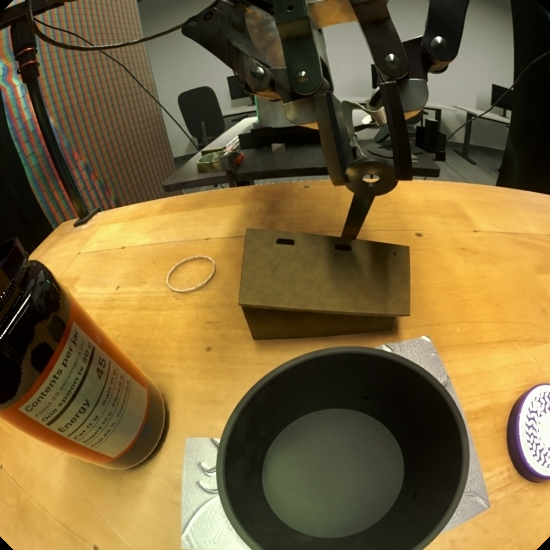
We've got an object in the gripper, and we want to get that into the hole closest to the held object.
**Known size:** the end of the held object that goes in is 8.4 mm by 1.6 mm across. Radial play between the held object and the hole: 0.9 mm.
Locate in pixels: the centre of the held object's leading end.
(347, 238)
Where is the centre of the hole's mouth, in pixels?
(343, 247)
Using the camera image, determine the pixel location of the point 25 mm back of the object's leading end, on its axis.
(358, 211)
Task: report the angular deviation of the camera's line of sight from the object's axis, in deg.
32°
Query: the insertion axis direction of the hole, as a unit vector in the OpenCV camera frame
[-0.04, 0.17, 0.98]
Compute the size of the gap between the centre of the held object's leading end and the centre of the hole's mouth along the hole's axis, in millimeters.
9.6 mm
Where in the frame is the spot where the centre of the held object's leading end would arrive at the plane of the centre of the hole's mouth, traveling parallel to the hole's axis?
(342, 243)
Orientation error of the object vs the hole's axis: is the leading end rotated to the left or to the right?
right
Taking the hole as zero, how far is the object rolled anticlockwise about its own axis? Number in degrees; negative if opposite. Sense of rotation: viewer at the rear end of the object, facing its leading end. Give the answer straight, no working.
-6
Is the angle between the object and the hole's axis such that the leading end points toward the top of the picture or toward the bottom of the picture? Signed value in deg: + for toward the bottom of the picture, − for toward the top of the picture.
12
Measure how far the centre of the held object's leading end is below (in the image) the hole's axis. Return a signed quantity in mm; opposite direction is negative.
-2.4
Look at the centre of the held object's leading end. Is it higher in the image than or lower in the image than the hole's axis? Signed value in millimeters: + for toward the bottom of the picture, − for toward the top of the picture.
-2.4
